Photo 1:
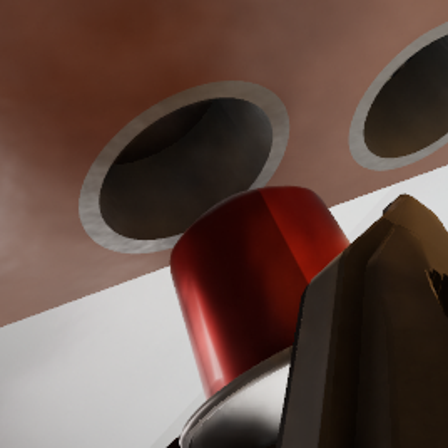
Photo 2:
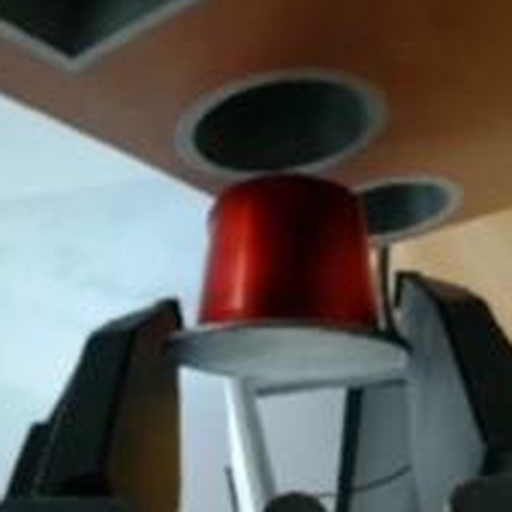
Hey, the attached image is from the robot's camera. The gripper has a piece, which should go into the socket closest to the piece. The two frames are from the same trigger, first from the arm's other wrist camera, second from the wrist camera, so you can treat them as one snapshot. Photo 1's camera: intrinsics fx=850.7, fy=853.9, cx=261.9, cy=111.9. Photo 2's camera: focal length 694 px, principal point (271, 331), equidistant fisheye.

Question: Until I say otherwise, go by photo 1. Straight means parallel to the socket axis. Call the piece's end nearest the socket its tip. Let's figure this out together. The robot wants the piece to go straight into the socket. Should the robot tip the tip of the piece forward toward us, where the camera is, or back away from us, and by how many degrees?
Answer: Back away from us, 5 degrees.

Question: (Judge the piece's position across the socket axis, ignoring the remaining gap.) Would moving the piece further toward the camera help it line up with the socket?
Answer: Yes

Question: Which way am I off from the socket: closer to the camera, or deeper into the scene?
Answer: Deeper into the scene.

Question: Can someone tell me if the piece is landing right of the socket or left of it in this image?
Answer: It's landing right of it.

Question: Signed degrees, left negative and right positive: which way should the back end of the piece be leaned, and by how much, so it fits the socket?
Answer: +8°

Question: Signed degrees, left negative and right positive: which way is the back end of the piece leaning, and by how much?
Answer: -8°
